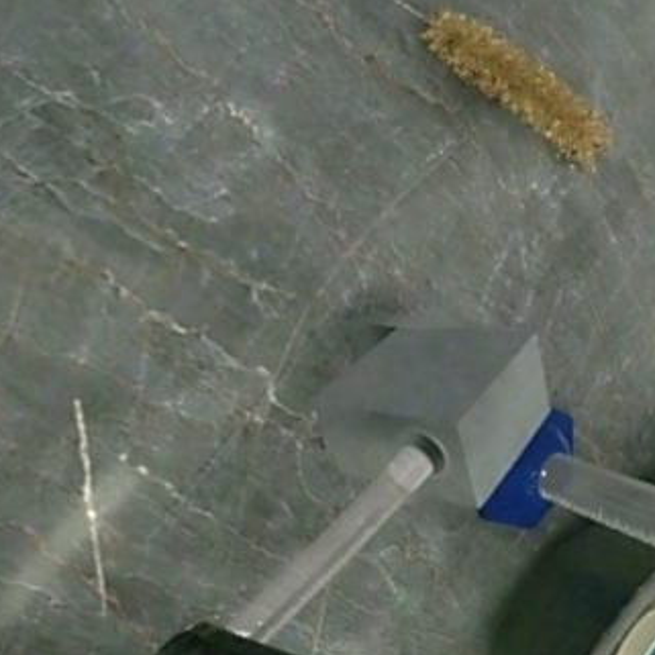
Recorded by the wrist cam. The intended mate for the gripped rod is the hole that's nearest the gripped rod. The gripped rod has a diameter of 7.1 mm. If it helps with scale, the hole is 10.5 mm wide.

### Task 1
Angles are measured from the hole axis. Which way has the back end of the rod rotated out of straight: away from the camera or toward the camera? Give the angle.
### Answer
Away from the camera, 11°

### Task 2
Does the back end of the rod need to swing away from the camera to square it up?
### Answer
No
